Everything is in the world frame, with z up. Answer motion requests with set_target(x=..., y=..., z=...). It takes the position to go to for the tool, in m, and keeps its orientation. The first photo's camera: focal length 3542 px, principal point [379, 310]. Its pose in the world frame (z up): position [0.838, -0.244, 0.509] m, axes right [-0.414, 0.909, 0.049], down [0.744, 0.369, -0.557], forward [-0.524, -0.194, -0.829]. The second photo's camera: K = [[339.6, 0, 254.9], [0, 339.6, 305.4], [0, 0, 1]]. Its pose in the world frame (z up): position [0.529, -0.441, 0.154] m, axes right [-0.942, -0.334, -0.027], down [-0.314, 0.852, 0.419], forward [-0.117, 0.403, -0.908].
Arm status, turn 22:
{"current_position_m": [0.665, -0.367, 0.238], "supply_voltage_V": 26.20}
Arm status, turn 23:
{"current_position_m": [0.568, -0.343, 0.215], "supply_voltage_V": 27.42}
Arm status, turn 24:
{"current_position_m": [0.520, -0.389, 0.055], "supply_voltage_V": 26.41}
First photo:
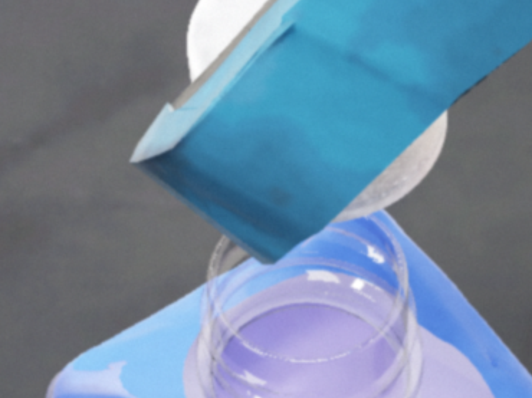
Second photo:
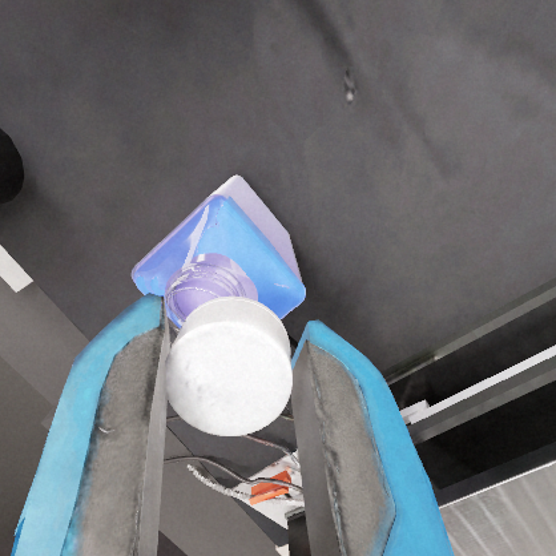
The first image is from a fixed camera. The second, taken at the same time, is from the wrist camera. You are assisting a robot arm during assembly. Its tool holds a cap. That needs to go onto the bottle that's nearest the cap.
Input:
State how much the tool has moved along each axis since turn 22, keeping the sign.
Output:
[-0.145, -0.022, -0.183]

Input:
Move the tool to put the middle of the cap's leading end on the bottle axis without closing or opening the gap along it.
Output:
set_target(x=0.536, y=-0.383, z=0.055)

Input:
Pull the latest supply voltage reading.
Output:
26.41 V
